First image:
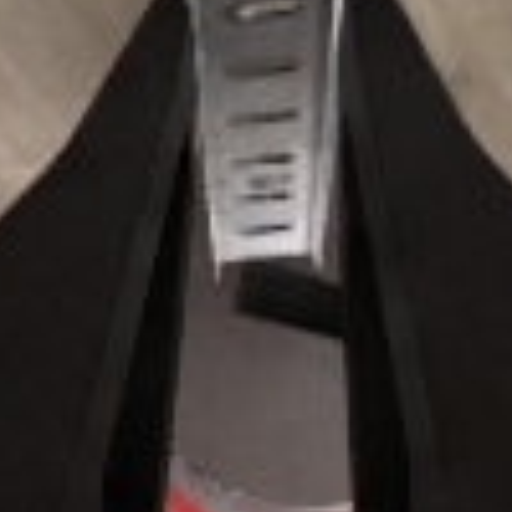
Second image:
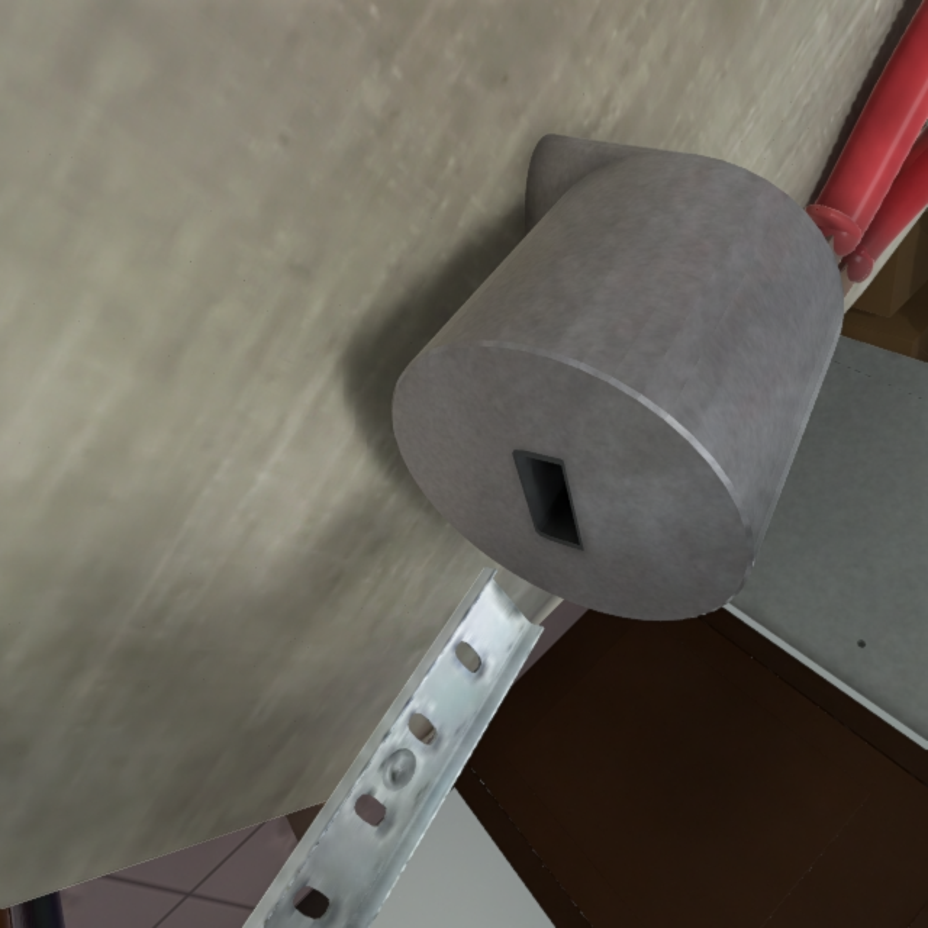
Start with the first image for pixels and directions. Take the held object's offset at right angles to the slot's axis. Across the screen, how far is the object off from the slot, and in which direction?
7 mm to the left
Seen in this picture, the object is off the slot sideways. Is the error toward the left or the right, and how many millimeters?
Toward the left, 7 mm
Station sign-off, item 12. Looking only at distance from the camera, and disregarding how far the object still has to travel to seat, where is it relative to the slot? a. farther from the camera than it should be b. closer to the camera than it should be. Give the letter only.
a
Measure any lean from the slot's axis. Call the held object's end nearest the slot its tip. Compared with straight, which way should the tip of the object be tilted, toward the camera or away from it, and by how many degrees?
Away from the camera, 2°
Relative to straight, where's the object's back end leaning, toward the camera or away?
It's leaning away from the camera.
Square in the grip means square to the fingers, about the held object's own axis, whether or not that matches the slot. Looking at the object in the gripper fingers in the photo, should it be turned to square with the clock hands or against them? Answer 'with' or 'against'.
with
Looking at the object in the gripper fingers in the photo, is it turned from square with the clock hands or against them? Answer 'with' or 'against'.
against
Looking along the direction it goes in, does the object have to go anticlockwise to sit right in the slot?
No
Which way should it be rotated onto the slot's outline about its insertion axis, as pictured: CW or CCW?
CW
